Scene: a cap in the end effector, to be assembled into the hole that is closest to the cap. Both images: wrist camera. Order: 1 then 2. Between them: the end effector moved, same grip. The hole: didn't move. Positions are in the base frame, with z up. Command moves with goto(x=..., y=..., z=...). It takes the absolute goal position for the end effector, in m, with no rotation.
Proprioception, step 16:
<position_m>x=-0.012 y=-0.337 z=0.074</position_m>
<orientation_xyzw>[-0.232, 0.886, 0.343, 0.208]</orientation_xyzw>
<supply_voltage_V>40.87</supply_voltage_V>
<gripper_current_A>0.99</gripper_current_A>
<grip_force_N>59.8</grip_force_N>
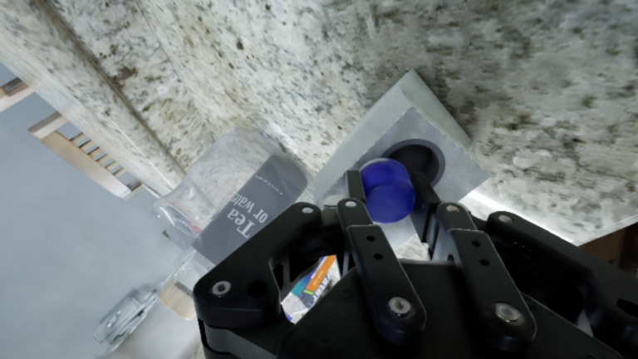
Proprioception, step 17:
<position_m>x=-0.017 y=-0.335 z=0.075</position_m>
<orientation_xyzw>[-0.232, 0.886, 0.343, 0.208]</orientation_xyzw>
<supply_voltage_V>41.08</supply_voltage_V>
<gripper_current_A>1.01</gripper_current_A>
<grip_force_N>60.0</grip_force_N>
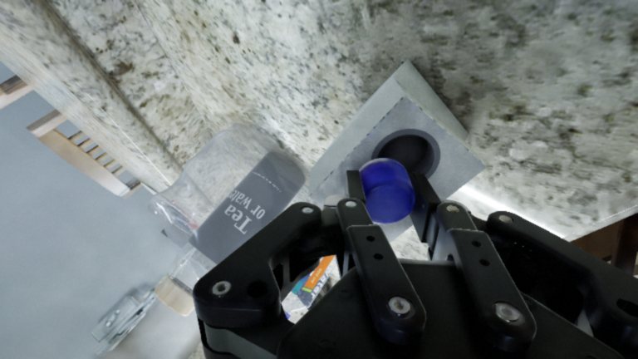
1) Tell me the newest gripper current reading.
1.01 A
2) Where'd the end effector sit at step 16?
x=-0.012 y=-0.337 z=0.074
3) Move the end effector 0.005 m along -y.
goto(x=-0.017, y=-0.340, z=0.075)
